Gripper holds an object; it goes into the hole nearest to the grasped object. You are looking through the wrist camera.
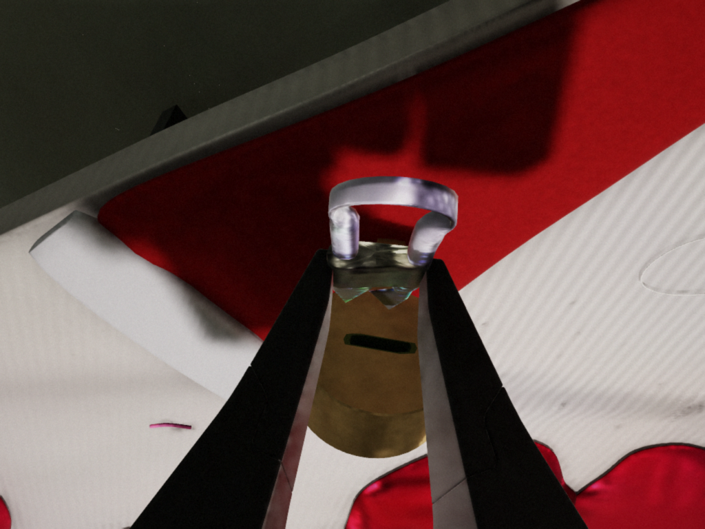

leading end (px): (367, 306)
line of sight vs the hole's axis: 40°

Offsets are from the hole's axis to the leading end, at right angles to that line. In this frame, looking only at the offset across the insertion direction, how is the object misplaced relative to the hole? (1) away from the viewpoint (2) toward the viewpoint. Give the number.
2

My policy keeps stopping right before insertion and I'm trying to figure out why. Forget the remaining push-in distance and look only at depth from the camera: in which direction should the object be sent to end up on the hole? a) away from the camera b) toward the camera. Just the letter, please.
a
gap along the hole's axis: 1.98 cm
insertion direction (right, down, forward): [-0.12, 0.72, 0.68]

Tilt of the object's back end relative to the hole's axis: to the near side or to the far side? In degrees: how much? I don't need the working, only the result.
near side, 34°

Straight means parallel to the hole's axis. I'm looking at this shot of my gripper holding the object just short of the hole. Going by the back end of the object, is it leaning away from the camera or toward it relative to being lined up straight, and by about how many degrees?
Toward the camera, 34°
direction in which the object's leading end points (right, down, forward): [-0.02, 0.23, 0.97]
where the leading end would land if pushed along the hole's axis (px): (359, 345)

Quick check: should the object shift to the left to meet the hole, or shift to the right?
It should shift to the right.

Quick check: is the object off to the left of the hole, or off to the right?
It's off to the left.
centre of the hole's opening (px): (380, 343)
